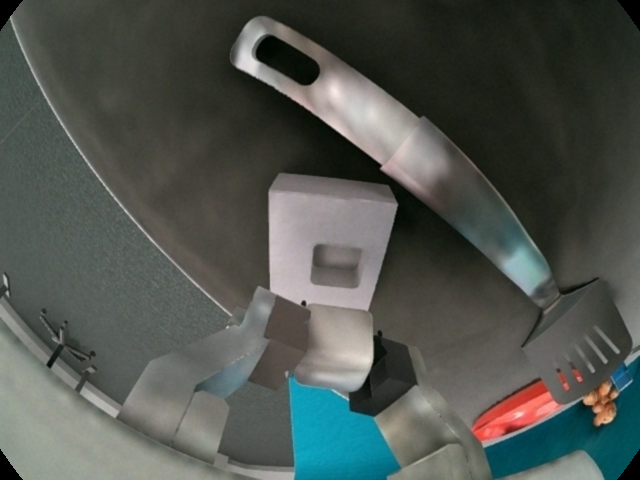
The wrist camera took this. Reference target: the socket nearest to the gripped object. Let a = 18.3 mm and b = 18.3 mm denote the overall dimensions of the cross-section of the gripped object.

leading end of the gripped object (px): (335, 322)
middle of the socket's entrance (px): (337, 267)
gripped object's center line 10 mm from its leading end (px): (332, 351)
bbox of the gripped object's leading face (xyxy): [304, 298, 372, 341]
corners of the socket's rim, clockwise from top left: (313, 242), (368, 248), (358, 289), (309, 284)
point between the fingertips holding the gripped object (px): (331, 336)
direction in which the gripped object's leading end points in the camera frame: [0.12, -0.55, 0.82]
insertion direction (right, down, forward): [0.06, -0.54, 0.84]
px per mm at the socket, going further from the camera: 2.2
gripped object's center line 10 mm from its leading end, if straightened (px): (335, 351)
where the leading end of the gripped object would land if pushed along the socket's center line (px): (336, 267)
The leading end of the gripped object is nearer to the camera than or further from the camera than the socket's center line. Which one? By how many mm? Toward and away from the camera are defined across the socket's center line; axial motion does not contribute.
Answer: 0.3 mm nearer
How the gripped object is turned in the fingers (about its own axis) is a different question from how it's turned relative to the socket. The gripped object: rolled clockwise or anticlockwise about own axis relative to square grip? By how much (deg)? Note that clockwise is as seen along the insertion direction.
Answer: 21 degrees anticlockwise
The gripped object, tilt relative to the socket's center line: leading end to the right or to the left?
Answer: right
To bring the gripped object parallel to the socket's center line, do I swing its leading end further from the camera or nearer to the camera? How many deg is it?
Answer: 1 degree further
